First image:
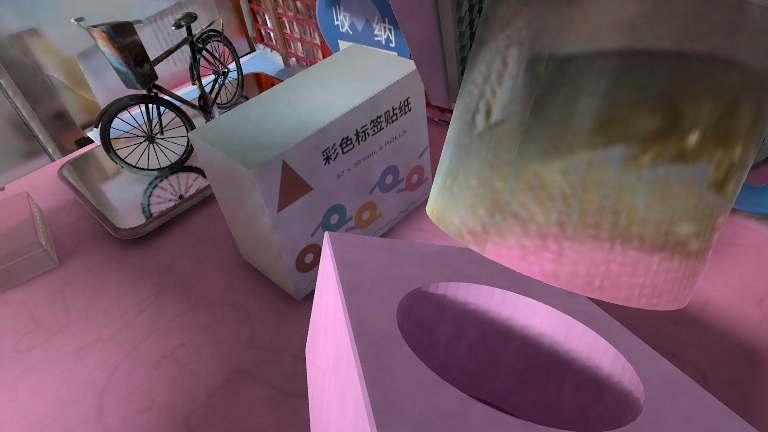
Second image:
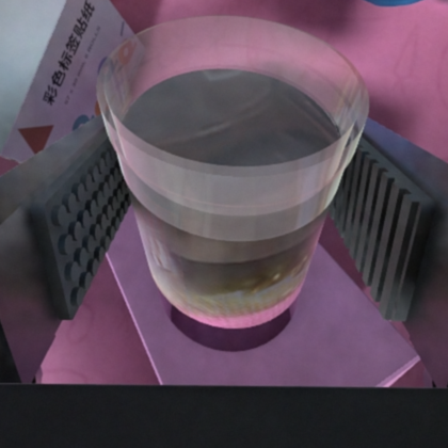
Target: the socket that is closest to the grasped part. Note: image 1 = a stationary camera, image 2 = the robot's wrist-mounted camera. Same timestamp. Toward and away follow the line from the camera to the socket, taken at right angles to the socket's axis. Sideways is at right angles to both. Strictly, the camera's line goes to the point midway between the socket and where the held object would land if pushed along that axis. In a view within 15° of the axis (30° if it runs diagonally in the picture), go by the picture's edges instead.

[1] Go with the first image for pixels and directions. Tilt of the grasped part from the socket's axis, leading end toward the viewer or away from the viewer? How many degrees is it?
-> 1° toward

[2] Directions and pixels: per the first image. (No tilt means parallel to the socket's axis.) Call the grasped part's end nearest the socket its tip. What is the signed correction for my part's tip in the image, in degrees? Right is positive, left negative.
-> 3°

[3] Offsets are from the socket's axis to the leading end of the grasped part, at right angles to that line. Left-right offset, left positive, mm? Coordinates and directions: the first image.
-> -1 mm

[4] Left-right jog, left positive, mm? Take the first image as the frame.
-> 1 mm

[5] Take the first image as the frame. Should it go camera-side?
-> No.
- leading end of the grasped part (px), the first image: x=543, y=246
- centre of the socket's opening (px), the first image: x=512, y=338
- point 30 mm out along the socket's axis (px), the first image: x=549, y=211
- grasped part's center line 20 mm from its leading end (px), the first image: x=578, y=151
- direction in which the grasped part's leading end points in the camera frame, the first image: [-0.24, 0.93, 0.26]
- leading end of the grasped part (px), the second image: x=225, y=247
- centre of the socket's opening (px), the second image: x=226, y=273
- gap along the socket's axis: 23 mm
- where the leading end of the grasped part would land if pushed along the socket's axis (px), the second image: x=228, y=280
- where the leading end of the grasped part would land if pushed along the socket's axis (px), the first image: x=514, y=345

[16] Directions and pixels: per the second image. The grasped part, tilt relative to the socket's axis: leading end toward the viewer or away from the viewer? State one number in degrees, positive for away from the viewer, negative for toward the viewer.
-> -1

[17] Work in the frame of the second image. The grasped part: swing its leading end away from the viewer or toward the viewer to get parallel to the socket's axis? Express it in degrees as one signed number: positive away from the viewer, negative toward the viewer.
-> 1
